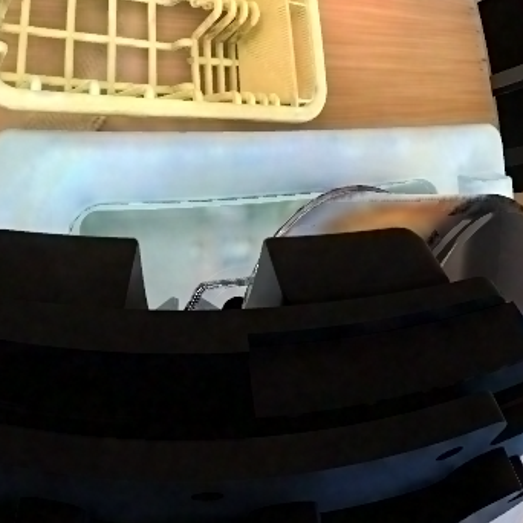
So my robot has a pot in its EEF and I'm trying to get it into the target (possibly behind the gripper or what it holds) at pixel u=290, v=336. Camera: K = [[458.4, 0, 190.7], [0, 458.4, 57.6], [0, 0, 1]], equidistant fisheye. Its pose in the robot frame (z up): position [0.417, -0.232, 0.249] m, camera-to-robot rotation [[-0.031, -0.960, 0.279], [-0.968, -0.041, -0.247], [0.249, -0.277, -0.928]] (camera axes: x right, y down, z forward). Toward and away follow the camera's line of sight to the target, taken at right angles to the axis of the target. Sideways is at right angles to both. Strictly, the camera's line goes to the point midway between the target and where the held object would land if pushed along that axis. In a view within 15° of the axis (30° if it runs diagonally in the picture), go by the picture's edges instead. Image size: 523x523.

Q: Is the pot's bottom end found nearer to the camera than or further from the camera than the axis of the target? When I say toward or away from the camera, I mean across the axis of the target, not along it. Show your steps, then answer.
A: Leading end at (348, 304), target at (290, 336)
Gap along the axis ≈ 17.0 mm
Pushed straight in, it lands at (326, 296)
Its miss has a component of 12.6 px further from the camera
Scale that way ≈ 1.98 px/mm
Offset = 12.6 / 1.98 = 6.4 mm
Answer: Further

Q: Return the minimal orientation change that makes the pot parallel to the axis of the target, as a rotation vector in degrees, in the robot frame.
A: [-6, 4, 0]

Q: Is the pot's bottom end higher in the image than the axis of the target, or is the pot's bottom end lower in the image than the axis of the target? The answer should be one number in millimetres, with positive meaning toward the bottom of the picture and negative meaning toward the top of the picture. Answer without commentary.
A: -21.6

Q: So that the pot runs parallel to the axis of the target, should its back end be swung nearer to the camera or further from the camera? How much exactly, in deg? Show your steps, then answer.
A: Leading end at (348, 304)
10 mm back along its center line: (365, 310)
If it were straight, that would be at (363, 308)
The difference has a component of 2.5 px further from the camera
At about 2.03 px/mm, that's 2.5 / 2.03 = 1.2 mm
Its back end leans asin(1.2 / 10) = 7° that way, so its leading end points nearer to the camera
Answer: 7 degrees nearer

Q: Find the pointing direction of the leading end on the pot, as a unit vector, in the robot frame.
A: [0.07, 0.10, -0.99]

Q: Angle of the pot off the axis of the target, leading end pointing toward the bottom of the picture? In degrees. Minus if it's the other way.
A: 0

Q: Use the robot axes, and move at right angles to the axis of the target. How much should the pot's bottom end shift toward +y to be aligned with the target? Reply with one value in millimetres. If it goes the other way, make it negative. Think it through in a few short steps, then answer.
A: Move toward the bottom of the picture ≈ 21.6 mm, along [-0.85, 0.53, 0.00]
Move further from the camera ≈ -6.3 mm, along [-0.53, -0.85, 0.00]
y: 21.6 × 0.53 + -6.3 × -0.85 = 16.8 mm
Answer: +16.8

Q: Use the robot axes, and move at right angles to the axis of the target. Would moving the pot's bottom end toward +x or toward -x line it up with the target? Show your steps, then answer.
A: Move toward the bottom of the picture ≈ 21.6 mm, along [-0.85, 0.53, 0.00]
Move further from the camera ≈ -6.3 mm, along [-0.53, -0.85, 0.00]
x: 21.6 × -0.85 + -6.3 × -0.53 = -15.0 mm
Answer: -x
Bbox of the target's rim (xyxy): [64, 175, 440, 486]
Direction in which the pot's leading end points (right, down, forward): [-0.35, 0.21, 0.91]
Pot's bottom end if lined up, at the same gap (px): (310, 348)
